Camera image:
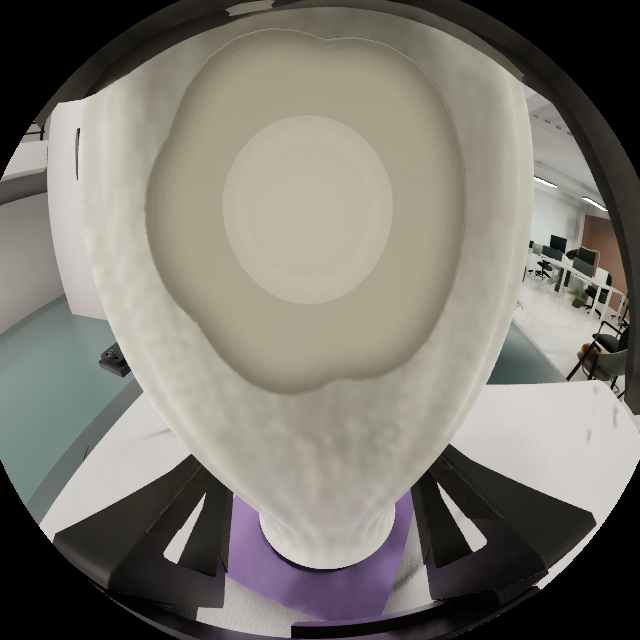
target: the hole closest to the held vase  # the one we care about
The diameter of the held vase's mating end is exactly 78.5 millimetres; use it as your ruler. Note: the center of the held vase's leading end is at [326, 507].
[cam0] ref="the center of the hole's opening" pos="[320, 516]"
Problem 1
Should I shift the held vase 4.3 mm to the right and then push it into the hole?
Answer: No. That move goes the wrong way. Swing the held vase's top 5° nearer to the camera, pivoting on its lower end. Shift the held vase 4.3 mm to the left. Then push it straight in.
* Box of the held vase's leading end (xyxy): [260, 456, 393, 569]
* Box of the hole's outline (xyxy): [258, 465, 383, 572]
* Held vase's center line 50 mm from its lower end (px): [323, 465]
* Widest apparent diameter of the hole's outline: 125 px
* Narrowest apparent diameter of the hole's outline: 107 px
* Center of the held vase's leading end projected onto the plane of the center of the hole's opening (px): [327, 516]
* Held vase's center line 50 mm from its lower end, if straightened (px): [325, 474]
